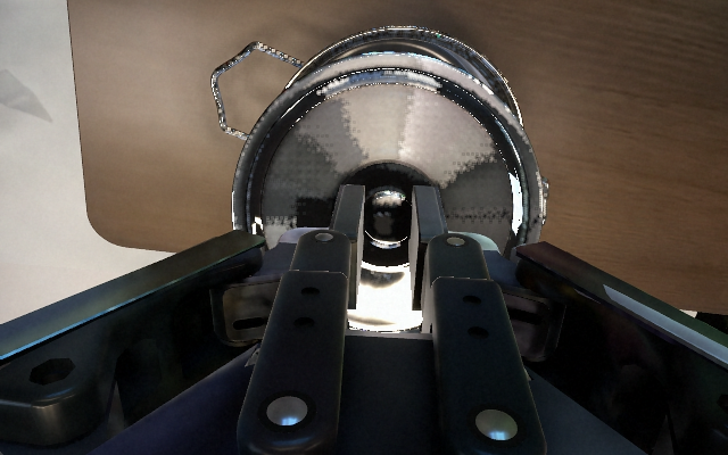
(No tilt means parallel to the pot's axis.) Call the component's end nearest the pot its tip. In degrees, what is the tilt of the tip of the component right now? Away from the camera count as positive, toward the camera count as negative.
+19°
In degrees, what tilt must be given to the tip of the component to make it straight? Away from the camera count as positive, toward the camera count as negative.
-19°
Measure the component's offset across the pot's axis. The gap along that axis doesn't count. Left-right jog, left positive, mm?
-7.0 mm
